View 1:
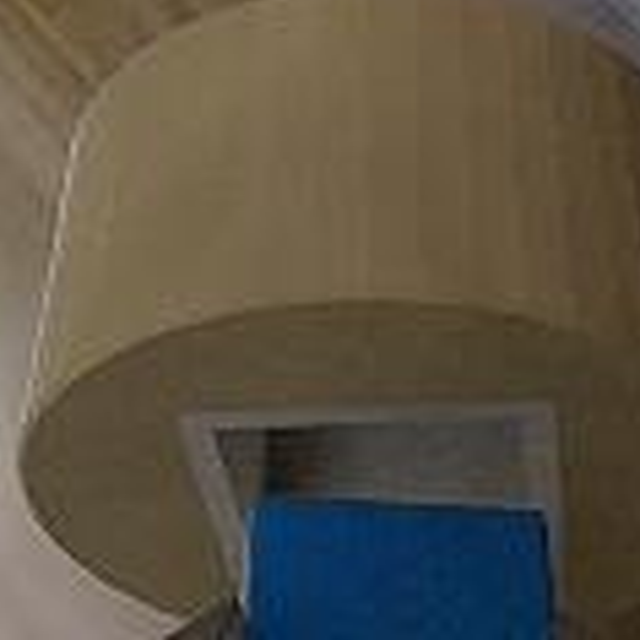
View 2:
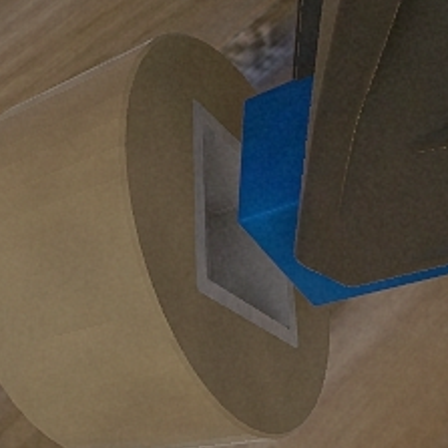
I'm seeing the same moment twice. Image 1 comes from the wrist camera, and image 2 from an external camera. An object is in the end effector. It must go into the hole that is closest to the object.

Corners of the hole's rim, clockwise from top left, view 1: [211, 428], [522, 417], [537, 563], [256, 570]
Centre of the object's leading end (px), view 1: [384, 567]
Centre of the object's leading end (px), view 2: [277, 204]
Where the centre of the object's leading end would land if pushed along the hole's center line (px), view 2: [237, 217]
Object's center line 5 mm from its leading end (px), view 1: [385, 629]
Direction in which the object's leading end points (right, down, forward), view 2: [-0.83, 0.26, 0.50]
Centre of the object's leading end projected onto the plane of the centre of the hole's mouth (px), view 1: [384, 480]
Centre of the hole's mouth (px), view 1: [381, 498]
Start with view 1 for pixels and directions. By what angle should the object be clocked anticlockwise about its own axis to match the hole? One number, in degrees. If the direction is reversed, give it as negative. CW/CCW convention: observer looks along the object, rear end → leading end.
+12
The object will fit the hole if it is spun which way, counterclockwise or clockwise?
counterclockwise
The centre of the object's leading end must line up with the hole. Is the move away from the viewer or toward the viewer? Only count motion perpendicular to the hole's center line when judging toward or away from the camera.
Away
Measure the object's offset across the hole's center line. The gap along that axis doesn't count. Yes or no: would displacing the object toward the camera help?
No
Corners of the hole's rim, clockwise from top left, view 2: [202, 119], [279, 191], [290, 330], [206, 278]
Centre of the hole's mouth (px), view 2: [248, 228]
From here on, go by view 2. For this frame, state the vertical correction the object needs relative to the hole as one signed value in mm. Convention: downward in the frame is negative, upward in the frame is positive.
-2 mm
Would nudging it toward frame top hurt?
Yes
